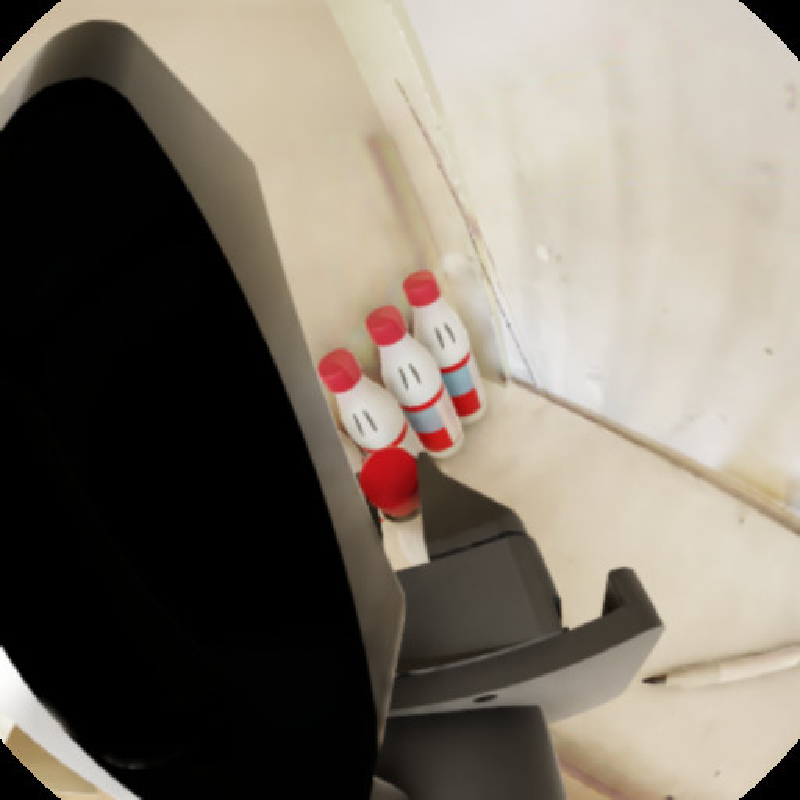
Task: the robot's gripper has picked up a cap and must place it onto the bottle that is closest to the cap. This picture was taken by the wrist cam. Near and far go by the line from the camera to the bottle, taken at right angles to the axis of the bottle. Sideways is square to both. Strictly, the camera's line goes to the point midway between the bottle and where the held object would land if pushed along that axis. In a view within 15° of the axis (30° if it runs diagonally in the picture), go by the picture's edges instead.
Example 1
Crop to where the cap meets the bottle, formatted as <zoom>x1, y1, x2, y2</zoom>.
<zoom>310, 420, 470, 580</zoom>
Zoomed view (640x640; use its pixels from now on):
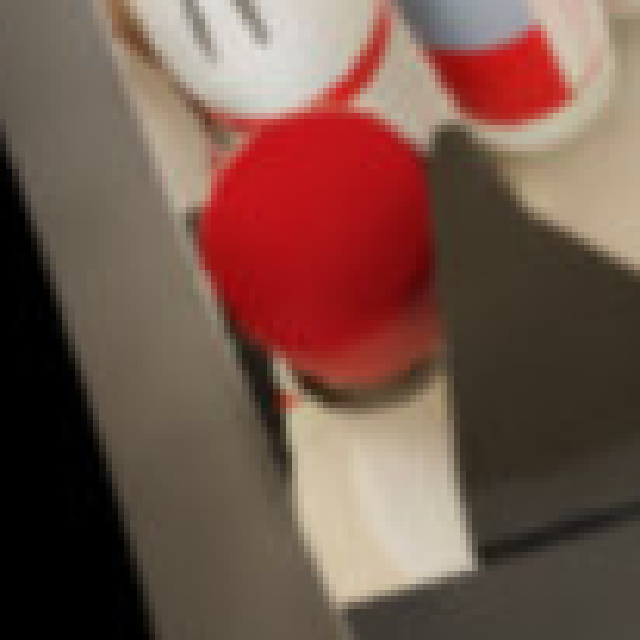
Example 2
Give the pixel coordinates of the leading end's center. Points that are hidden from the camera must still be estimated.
(356, 262)
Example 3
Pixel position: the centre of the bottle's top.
(373, 313)
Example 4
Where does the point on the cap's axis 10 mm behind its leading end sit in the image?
(327, 234)
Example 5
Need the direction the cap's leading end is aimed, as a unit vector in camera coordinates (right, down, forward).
[0.28, 0.47, 0.84]
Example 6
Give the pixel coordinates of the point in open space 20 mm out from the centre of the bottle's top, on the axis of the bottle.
(297, 227)
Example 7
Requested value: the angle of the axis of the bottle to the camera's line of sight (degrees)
31
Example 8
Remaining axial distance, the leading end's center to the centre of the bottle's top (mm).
2.8 mm
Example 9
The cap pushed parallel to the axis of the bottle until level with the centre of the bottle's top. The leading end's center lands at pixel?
(366, 273)
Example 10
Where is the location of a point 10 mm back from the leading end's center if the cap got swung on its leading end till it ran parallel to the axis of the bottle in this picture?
(320, 218)
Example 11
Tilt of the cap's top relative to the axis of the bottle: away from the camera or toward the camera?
toward
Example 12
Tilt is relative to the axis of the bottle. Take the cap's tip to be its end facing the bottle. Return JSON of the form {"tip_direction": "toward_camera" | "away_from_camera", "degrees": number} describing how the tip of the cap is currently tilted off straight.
{"tip_direction": "away_from_camera", "degrees": 10}
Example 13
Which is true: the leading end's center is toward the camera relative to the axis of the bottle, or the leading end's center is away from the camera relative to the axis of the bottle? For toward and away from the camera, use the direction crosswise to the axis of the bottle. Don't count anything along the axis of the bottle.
away
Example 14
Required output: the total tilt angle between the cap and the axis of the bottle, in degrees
11
